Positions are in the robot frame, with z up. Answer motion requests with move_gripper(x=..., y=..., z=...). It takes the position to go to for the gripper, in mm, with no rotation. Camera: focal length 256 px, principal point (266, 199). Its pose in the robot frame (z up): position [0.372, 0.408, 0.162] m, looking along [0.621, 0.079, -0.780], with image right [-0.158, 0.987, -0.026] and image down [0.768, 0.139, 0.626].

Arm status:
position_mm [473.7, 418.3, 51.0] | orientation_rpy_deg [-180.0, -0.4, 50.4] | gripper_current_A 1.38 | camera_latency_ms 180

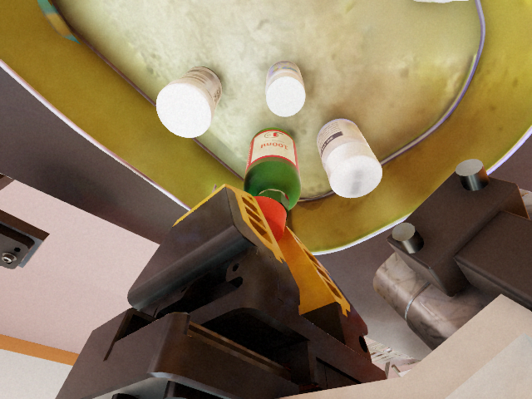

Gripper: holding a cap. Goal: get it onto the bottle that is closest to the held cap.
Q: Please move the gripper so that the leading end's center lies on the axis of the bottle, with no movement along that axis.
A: move_gripper(x=479.0, y=423.7, z=51.0)
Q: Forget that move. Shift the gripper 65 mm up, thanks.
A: move_gripper(x=473.7, y=418.3, z=116.0)
